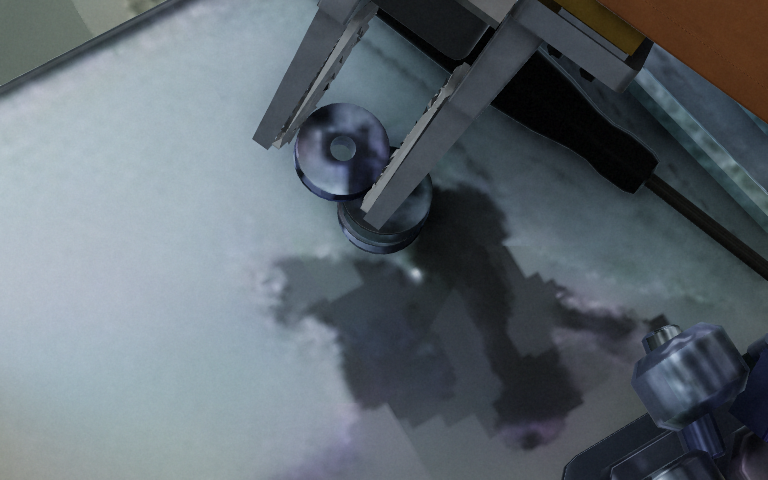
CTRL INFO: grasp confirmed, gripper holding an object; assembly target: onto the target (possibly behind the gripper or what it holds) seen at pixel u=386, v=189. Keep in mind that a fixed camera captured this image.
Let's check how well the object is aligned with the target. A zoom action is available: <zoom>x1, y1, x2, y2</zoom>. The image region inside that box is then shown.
<zoom>160, 0, 470, 310</zoom>
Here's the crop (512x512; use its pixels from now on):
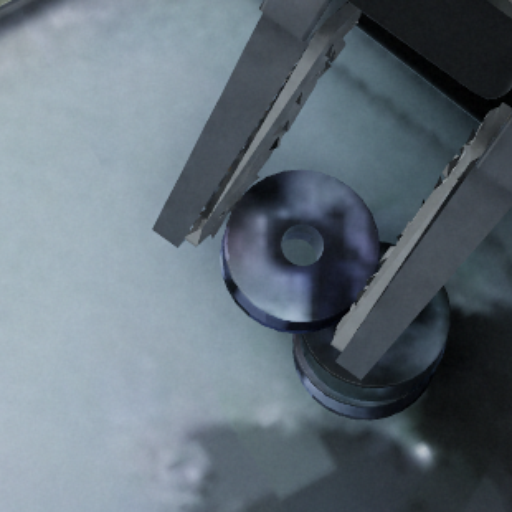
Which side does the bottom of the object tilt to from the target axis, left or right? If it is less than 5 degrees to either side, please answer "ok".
left
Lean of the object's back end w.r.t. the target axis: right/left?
right
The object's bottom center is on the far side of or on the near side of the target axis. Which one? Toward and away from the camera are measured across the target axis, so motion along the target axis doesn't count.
far side
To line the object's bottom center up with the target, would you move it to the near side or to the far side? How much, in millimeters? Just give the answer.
7.0 mm to the near side
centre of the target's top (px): (374, 313)
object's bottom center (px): (296, 259)
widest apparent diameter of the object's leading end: 153 px
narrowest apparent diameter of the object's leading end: 147 px
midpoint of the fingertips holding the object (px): (280, 276)
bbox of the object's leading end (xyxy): [220, 185, 371, 333]
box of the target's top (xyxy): [298, 241, 450, 387]
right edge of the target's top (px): (451, 316)
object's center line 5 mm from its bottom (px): (299, 251)
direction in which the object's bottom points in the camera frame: [-0.13, 0.17, 0.98]
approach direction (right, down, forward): [-0.02, 0.23, 0.97]
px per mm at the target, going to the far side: 6.7
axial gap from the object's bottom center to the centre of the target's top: 2.3 mm
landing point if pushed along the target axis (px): (296, 263)
